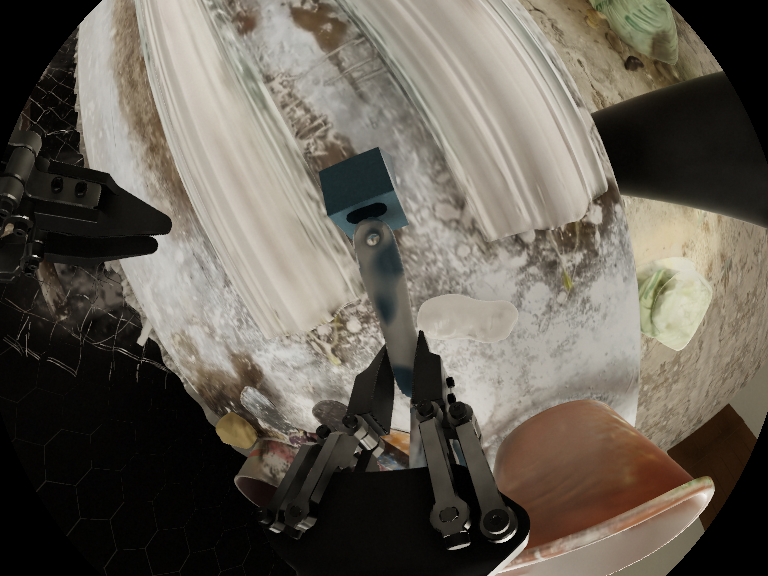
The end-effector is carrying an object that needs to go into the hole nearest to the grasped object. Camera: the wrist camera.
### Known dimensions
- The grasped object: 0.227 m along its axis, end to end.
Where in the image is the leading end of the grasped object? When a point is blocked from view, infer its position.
x=367, y=219
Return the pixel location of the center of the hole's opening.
x=366, y=213
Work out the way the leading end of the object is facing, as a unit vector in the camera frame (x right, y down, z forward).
[-0.28, -0.94, 0.18]
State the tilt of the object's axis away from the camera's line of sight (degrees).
65°
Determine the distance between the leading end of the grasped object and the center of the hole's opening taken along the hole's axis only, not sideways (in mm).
3 mm
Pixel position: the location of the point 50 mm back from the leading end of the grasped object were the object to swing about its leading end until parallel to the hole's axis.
x=389, y=296
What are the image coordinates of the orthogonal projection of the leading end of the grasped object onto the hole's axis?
x=367, y=217
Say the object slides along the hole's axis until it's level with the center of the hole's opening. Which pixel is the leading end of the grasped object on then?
x=366, y=215
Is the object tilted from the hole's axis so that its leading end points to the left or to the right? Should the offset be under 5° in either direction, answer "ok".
ok
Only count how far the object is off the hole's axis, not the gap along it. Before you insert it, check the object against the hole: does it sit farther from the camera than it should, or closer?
Farther
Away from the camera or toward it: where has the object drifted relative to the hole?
Away from it
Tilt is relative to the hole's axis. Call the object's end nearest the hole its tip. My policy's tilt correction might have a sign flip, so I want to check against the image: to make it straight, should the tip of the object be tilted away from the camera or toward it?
The tip should be tilted away from the camera.
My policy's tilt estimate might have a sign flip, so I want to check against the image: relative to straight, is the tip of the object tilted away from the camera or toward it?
The tip is tilted toward the camera.
